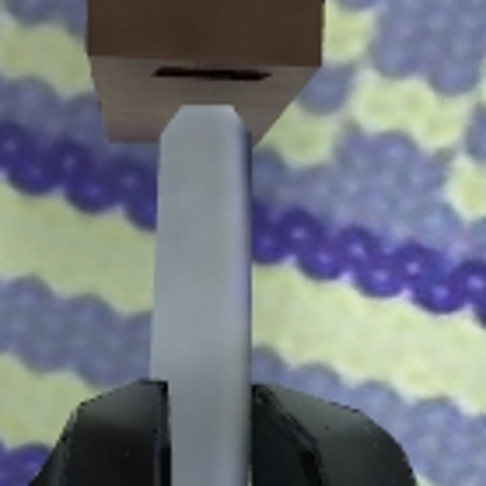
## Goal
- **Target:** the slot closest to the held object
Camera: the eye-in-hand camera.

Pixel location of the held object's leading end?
(207, 108)

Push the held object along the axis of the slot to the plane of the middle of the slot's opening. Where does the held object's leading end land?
(207, 81)

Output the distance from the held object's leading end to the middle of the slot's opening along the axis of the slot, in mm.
3 mm

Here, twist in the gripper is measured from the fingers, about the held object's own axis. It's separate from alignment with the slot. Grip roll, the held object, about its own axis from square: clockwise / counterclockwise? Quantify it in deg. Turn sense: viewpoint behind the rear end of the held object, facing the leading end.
Counterclockwise, 11°

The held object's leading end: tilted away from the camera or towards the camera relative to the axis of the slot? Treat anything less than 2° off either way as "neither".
Away

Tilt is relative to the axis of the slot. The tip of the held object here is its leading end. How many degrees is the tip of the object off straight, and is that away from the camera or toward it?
7°, away from the camera

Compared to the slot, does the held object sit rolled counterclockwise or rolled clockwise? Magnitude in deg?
Counterclockwise, 11°

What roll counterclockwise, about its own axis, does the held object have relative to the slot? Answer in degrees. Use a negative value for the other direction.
11

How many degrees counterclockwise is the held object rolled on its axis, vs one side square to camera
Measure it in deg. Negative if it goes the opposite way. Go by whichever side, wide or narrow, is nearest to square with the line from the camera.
7

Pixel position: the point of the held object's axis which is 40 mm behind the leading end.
(197, 452)

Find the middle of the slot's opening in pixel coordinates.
(211, 74)

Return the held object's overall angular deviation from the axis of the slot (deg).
7°
